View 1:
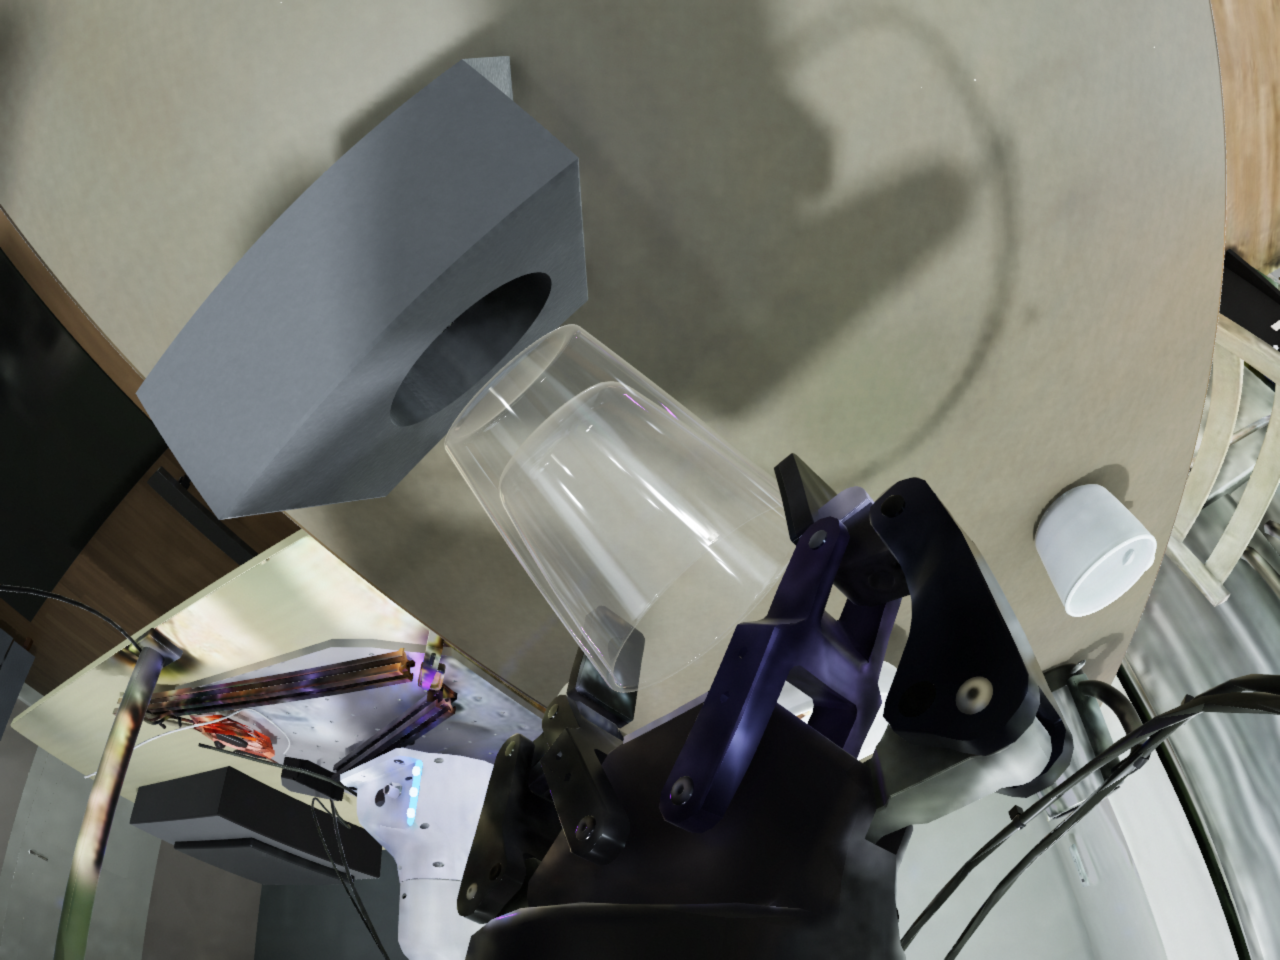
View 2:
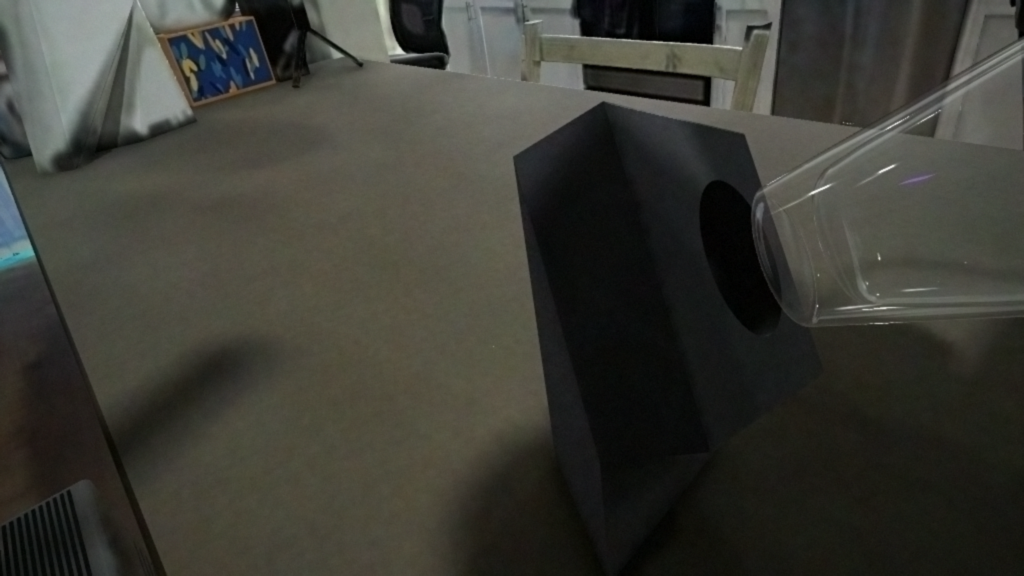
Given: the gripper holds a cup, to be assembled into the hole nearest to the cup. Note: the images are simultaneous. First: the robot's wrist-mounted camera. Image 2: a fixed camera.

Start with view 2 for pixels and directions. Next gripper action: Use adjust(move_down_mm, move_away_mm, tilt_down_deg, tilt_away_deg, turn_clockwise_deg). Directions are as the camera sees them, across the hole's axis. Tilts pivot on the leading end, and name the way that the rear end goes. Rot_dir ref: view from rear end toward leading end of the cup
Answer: adjust(-4.2, -0.7, -1, 1, 0)
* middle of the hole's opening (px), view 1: x=473, y=351
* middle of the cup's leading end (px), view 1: x=509, y=385
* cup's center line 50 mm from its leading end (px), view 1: x=632, y=516
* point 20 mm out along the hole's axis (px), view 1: x=521, y=403
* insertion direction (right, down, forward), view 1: [-0.69, -0.72, -0.06]
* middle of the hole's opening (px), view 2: x=743, y=256
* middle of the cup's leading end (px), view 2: x=785, y=255
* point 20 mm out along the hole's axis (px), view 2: x=799, y=238
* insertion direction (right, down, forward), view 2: [-0.68, 0.27, 0.68]
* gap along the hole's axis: 13.4 mm
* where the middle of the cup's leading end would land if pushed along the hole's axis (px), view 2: x=748, y=267
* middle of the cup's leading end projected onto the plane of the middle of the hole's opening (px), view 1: x=478, y=352
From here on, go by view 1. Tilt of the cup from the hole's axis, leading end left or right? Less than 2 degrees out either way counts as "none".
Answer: none
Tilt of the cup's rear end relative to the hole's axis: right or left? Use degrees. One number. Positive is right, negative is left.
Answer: 0
